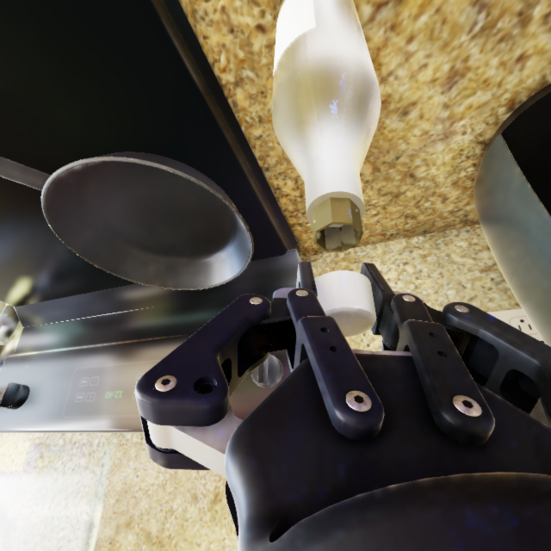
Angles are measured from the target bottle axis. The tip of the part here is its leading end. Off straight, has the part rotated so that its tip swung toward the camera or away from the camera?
Away from the camera
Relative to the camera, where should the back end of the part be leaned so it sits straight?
Away from the camera
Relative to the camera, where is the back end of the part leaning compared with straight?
Toward the camera
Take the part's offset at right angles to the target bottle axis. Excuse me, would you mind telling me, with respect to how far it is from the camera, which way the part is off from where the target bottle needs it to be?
Too far from the camera
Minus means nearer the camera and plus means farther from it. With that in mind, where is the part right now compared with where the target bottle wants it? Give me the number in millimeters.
+12.1 mm
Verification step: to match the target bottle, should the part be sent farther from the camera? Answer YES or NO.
NO
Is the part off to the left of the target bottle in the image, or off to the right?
It's off to the left.
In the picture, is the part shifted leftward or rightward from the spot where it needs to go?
It's shifted leftward.
